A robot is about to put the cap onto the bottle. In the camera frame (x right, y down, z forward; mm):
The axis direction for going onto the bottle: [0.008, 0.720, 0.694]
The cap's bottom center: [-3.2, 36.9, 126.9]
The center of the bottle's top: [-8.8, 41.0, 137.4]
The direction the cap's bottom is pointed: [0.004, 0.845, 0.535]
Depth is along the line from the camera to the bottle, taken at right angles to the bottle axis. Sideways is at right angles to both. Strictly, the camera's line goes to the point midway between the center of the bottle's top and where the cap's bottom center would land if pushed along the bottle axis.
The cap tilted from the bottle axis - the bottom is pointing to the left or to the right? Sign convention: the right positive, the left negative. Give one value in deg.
-1
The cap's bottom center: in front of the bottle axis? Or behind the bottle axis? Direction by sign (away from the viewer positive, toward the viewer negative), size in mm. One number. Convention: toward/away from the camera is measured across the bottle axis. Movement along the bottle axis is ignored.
-5
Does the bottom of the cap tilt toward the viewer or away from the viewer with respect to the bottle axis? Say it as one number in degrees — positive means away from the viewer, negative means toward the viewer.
-12
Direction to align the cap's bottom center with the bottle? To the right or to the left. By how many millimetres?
left, 5 mm
